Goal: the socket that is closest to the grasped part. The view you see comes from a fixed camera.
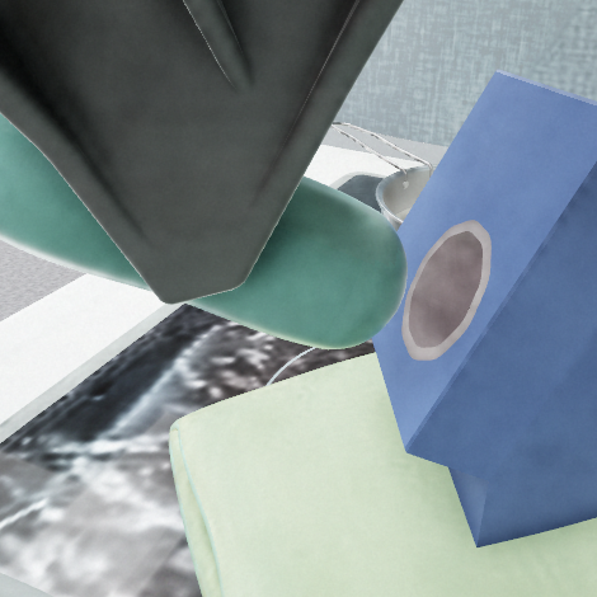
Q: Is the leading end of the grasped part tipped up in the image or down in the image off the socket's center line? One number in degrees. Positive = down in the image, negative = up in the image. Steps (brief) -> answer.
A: Leading end at (397, 296)
50 mm back along its center line: (116, 186)
If it were straight, that would be at (121, 172)
The difference has a component of 15.0 px down in the image
At about 6.68 px/mm, that's 15.0 / 6.68 = 2.2 mm
Its back end leans asin(2.2 / 50) = 3° that way, so its leading end points up in the image
So: -3

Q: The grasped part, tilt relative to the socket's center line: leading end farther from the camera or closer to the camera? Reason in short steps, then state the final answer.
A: If it were straight, the grasped part would be seen about 66° from end-on
It's seen about 68° from end-on
Its back end leans 68 - 66 = 2° farther from the camera, so its leading end points closer to the camera
So: closer

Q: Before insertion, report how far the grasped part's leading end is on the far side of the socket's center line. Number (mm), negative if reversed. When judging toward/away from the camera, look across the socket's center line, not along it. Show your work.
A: Leading end at (397, 296), socket at (443, 287)
Gap along the axis ≈ 16.5 mm
Pushed straight in, it lands at (470, 329)
Its miss has a component of 40.7 px closer to the camera
Scale that way ≈ 2.45 px/mm
Offset = 40.7 / 2.45 = 16.6 mm
So: -16.6
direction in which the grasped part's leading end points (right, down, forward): [0.86, 0.40, 0.31]
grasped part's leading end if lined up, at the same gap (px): (379, 257)
